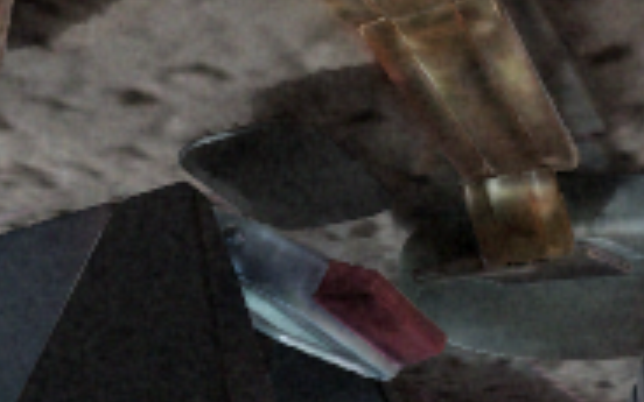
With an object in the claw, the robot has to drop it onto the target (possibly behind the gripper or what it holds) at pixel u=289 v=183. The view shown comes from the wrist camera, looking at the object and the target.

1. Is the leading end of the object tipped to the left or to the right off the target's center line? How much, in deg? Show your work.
Leading end at x=291, y=261
10 mm back along its center line: x=255, y=333
If it were straight, that would be at x=288, y=337
The difference has a component of 33.1 px to the left
At about 8.19 px/mm, that's 33.1 / 8.19 = 4.0 mm
Its rear end leans asin(4.0 / 10) = 24° that way, so its leading end points to the right
Answer: 24° right
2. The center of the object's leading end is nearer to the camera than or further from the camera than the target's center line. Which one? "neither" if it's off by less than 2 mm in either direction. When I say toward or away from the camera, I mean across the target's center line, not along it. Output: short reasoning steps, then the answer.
Leading end at x=291, y=261, target at x=289, y=183
Gap along the axis ≈ 14.8 mm
Pushed straight on, it lands at x=295, y=157
Its miss has a component of 26.2 px nearer to the camera
Scale that way ≈ 3.44 px/mm
Offset = 26.2 / 3.44 = 7.6 mm
Answer: Nearer
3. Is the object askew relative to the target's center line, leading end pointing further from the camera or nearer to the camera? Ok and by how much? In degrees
12° nearer
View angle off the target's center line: 63°
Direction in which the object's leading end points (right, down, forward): [0.45, -0.87, 0.20]
